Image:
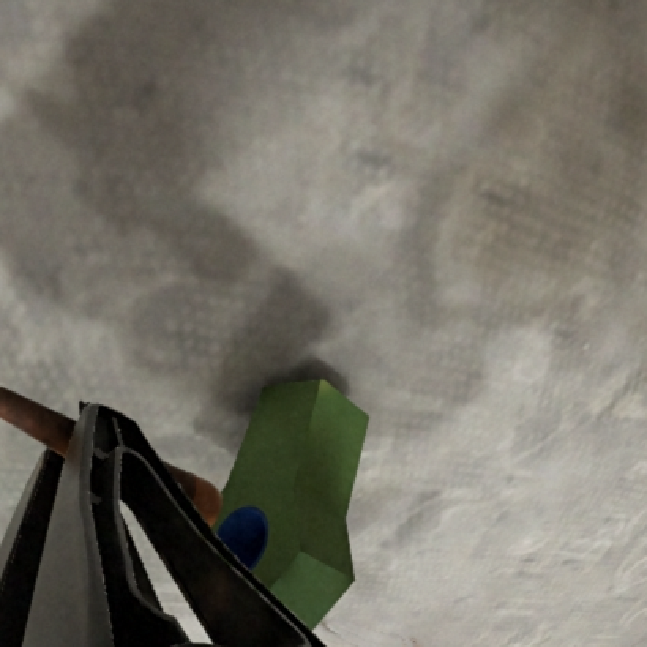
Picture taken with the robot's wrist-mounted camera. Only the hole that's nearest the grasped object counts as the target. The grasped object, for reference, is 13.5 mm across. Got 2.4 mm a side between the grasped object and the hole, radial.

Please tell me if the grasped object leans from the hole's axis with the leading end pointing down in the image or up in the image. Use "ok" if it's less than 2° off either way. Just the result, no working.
ok
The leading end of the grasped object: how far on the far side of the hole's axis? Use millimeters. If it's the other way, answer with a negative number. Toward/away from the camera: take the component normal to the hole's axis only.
-3.8
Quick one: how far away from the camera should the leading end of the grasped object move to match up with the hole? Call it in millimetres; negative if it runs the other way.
3.8
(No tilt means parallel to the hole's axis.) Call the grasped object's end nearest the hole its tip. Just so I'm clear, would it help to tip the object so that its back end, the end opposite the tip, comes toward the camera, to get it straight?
No
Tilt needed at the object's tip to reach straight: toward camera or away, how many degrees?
Toward, 3°
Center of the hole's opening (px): (238, 542)
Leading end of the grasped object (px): (207, 512)
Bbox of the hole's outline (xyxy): [213, 510, 264, 576]
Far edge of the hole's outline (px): (219, 533)
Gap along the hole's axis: 16.2 mm
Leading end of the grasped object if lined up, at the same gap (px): (193, 520)
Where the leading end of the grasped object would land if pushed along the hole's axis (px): (252, 535)
